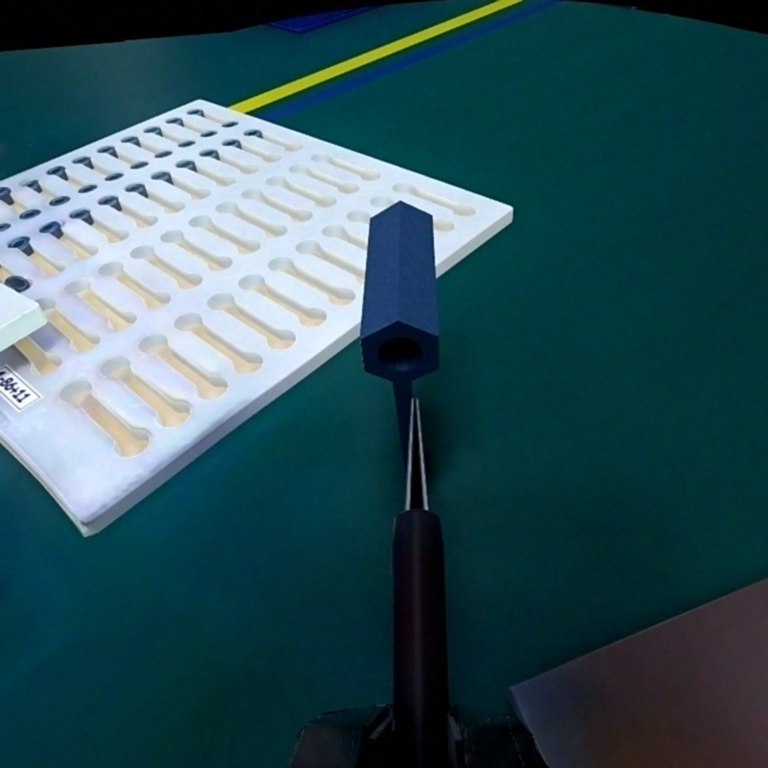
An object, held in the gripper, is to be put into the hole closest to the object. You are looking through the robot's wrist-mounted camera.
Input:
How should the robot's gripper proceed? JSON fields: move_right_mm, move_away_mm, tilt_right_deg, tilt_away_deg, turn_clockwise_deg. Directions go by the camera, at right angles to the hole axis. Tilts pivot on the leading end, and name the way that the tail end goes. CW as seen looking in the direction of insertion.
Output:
{"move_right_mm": -3.0, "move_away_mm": 0.7, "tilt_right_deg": -1, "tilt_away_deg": -18, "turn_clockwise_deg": 0}

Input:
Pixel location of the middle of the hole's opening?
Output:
(400, 354)

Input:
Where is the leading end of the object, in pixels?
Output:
(415, 398)

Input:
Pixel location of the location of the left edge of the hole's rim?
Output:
(378, 354)

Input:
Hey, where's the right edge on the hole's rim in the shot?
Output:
(422, 354)

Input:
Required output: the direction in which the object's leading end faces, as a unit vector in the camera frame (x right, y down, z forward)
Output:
[0.01, -0.89, 0.45]

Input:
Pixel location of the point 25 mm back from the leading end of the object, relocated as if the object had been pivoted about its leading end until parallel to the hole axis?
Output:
(416, 510)

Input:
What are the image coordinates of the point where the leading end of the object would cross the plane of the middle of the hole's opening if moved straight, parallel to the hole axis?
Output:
(414, 352)

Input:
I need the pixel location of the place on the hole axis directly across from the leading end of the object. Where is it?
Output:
(399, 401)
